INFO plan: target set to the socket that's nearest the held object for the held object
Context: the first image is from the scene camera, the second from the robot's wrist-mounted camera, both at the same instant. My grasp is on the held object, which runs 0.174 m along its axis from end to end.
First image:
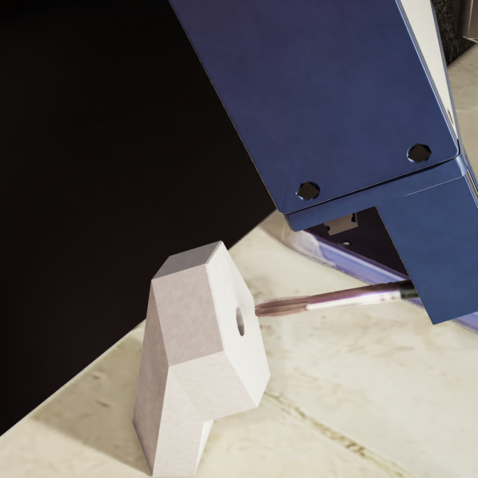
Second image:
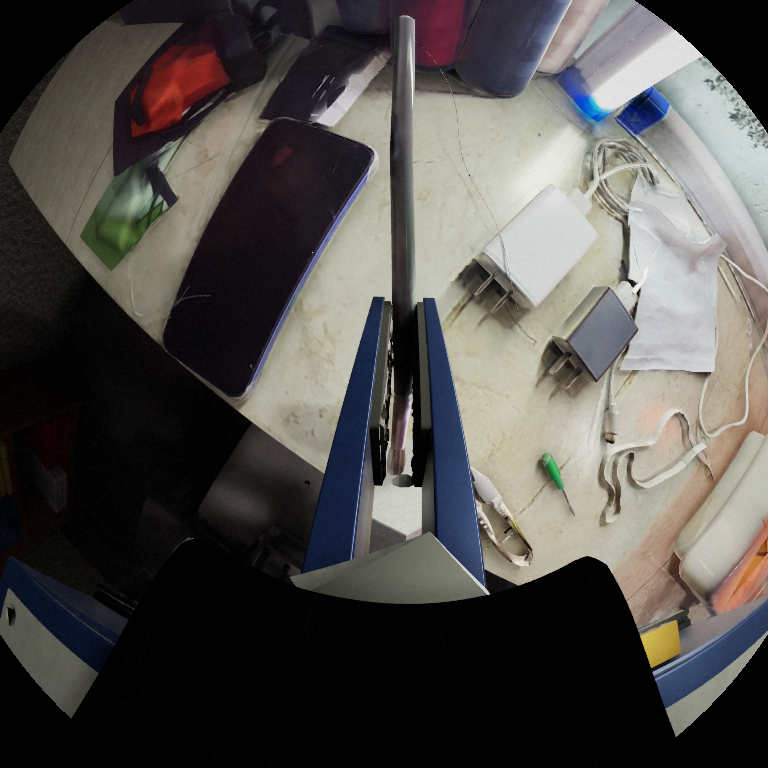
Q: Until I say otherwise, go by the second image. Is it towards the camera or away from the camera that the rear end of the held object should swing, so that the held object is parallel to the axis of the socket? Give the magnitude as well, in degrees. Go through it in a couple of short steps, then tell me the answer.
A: Leading end at [395, 474]
50 mm back along its center line: [399, 378]
If it were straight, that would be at [396, 394]
The difference has a component of 17.6 px away from the camera
At about 1.97 px/mm, that's 17.6 / 1.97 = 8.9 mm
Its rear end leans asin(8.9 / 50) = 10° that way, so its leading end points towards the camera
=> 10 degrees towards

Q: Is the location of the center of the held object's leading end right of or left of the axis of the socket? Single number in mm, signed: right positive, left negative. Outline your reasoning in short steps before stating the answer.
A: Leading end at [395, 474], socket at [403, 480]
Gap along the axis ≈ 4.8 mm
Pushed straight in, it lands at [395, 479]
Its miss has a component of 8.8 px left
Scale that way ≈ 2.17 px/mm
Offset = 8.8 / 2.17 = 4.1 mm
=> -4.1

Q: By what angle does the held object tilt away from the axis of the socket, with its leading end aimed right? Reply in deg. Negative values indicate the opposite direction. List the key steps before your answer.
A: Leading end at [395, 474]
50 mm back along its center line: [399, 378]
If it were straight, that would be at [396, 394]
The difference has a component of 1.6 px right
At about 2.91 px/mm, that's 1.6 / 2.91 = 0.5 mm
Its rear end leans asin(0.5 / 50) = 1° that way, so its leading end points left
=> -1
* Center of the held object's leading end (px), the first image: [255, 310]
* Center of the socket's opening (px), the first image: [240, 321]
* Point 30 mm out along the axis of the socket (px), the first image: [331, 295]
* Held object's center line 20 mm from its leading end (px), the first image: [318, 301]
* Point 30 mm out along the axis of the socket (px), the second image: [406, 441]
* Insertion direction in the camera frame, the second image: [0.02, 0.74, 0.67]
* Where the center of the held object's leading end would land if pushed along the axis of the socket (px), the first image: [240, 314]
